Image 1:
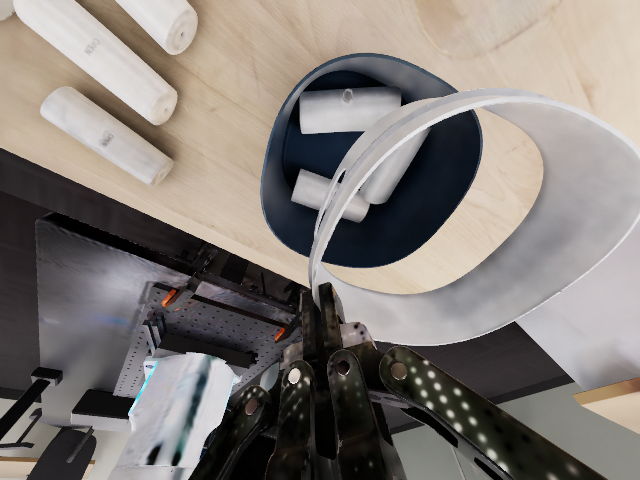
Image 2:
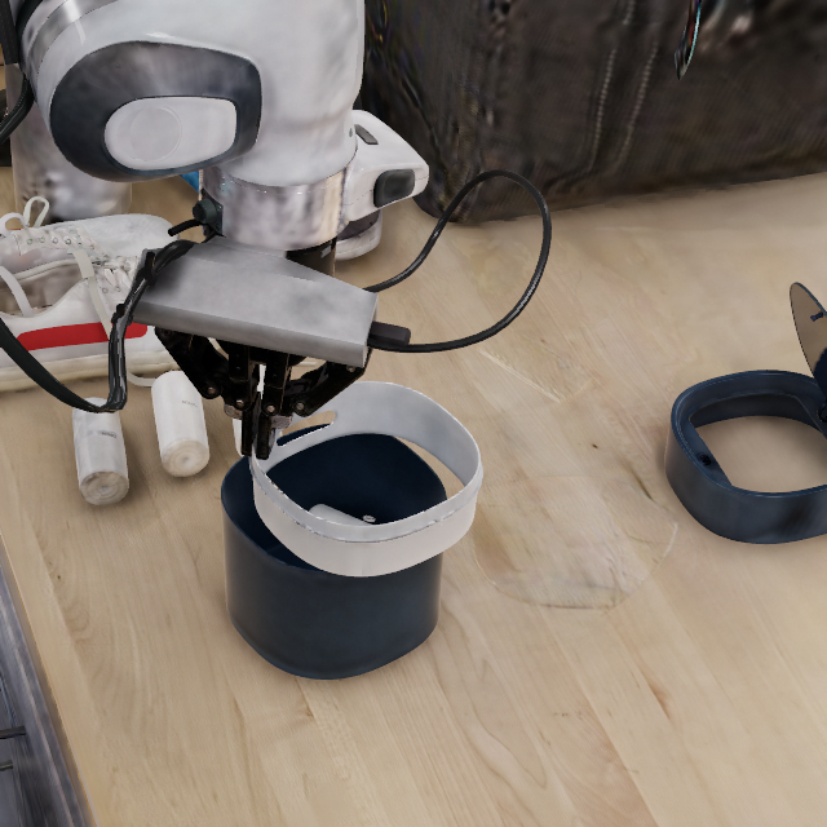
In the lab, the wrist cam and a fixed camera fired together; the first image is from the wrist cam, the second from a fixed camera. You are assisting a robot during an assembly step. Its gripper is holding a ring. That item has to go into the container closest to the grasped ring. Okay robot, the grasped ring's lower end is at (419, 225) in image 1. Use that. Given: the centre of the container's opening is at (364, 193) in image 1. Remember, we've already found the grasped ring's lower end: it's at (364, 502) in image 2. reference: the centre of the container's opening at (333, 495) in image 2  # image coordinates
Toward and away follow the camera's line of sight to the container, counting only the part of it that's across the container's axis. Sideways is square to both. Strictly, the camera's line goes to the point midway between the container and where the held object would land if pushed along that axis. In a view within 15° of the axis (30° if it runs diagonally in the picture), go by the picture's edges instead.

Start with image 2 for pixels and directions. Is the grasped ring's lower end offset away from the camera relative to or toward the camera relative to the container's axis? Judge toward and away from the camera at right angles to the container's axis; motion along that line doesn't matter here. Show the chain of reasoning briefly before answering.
Image 2: leading end at (364, 502), container at (333, 495)
Image 1: leading end at (419, 225), container at (364, 193)
Let g be the gap along the axis, d the offset away from image 2's camera, and s the offset to the right in image 2
s ≈ 19.3 mm
In image 2 it looks -3.8 mm out along the axis: 0.75 g + 0.67 d - 0.01 s = -3.8
In image 1 it looks 33.3 mm out along the axis: 0.47 g - 0.88 d - 0.07 s = 33.3
Solving: g = 20.6 mm, d = -28.4 mm
Final answer: toward
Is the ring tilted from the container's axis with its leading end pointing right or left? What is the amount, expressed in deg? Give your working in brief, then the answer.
Leading end at (364, 502)
30 mm back along its center line: (366, 465)
If it were straight, that would be at (365, 465)
The difference has a component of 0.7 px right
At about 1.64 px/mm, that's 0.7 / 1.64 = 0.4 mm
Its back end leans asin(0.4 / 30) = 1° that way, so its leading end points left
Final answer: 1 degree left
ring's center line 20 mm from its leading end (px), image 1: (434, 245)
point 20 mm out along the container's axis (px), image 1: (371, 208)
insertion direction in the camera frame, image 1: [-0.03, -0.60, 0.80]
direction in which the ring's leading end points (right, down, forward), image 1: [-0.04, -0.59, 0.81]
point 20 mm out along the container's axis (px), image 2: (333, 471)
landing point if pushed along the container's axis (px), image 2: (363, 526)
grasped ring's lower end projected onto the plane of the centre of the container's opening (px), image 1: (407, 209)
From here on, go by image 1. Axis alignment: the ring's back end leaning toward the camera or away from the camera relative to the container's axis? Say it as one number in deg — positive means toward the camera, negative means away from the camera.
1
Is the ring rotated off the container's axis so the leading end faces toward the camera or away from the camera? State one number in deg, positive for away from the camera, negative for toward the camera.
1
